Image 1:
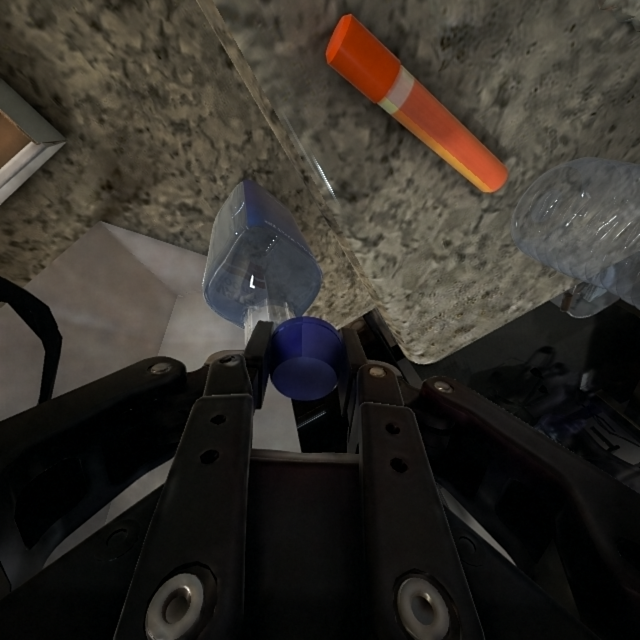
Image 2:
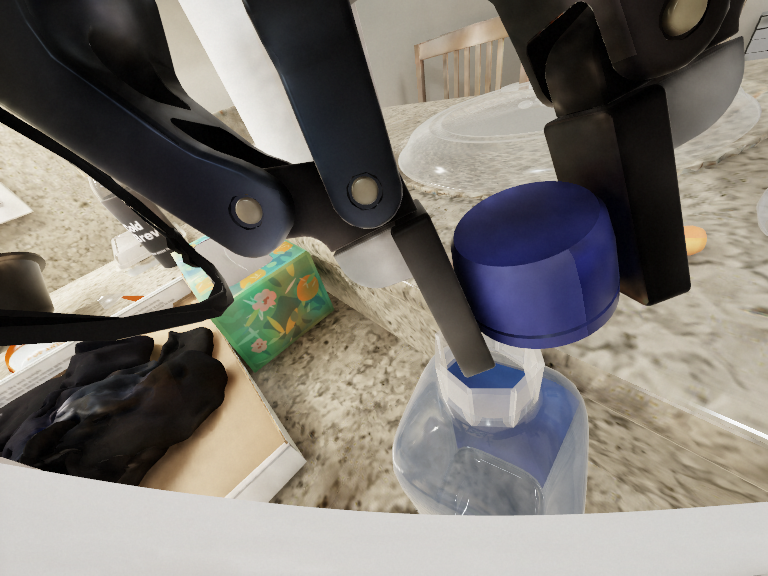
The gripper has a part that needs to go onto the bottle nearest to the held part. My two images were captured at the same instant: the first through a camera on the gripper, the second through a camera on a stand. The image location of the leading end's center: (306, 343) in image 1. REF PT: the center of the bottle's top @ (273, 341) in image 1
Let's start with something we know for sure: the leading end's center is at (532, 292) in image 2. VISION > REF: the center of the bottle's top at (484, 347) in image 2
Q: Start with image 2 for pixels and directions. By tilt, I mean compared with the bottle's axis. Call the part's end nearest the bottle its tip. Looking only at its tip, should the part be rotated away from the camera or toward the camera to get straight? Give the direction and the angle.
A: Toward the camera, 5.2°

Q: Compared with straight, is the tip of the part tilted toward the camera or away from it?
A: The tip is tilted 5.2° away from the camera.

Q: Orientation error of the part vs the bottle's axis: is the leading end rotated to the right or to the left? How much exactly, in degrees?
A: 11.3° right

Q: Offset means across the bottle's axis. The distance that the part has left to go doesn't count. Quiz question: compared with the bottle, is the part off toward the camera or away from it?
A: Away from it

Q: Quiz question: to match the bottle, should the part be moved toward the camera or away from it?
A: Toward it
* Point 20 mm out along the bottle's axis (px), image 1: (277, 372)
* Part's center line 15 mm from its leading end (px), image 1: (305, 368)
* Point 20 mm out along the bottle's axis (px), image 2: (482, 288)
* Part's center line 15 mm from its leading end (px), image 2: (522, 245)
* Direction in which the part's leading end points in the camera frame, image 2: [0.46, 0.66, 0.60]
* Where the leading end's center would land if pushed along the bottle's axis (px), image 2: (529, 317)
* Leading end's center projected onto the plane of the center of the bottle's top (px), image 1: (302, 330)
